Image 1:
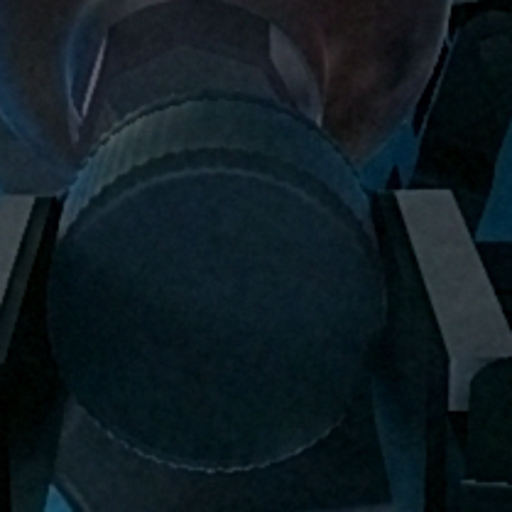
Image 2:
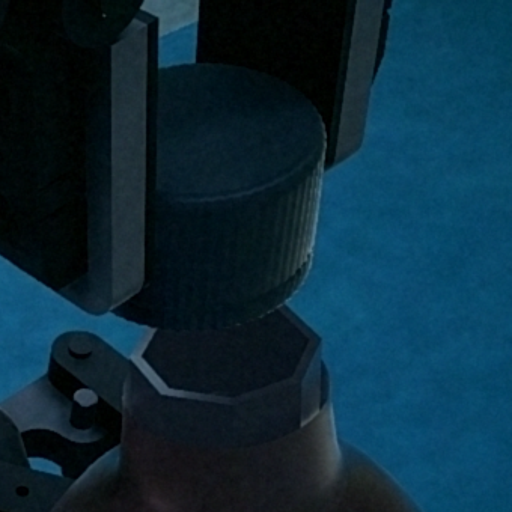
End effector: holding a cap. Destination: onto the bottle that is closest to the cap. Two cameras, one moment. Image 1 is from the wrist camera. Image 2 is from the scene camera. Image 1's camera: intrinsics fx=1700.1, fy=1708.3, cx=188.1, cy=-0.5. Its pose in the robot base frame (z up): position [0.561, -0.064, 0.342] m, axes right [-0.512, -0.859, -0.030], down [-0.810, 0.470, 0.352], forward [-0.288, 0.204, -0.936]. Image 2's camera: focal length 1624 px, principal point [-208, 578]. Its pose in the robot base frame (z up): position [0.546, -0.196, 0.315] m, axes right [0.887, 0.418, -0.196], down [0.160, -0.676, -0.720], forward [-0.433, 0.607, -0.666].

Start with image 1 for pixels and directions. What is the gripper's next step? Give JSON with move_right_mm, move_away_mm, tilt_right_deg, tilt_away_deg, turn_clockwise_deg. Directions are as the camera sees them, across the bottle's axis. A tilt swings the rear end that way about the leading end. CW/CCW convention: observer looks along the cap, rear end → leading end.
{"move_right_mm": -2.8, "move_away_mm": -3.0, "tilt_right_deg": 0, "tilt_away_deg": 8, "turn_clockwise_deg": 0}

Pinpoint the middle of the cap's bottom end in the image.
[217, 238]

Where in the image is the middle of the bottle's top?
[193, 142]

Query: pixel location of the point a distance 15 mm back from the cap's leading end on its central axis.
[216, 300]

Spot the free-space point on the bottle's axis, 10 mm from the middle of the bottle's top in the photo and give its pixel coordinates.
[191, 186]

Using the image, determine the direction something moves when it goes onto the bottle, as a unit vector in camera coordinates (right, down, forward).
[0.03, -0.35, 0.94]

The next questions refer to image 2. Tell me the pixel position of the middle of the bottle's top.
[224, 348]

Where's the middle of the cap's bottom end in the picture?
[188, 254]

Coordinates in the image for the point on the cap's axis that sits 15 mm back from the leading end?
[196, 154]

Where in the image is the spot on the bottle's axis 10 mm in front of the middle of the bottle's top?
[222, 284]

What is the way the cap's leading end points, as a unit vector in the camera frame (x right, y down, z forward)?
[0.13, 0.65, 0.75]

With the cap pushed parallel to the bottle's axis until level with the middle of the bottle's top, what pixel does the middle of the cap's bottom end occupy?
[192, 348]

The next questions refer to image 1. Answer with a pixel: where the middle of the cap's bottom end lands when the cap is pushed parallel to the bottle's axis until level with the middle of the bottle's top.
[219, 169]
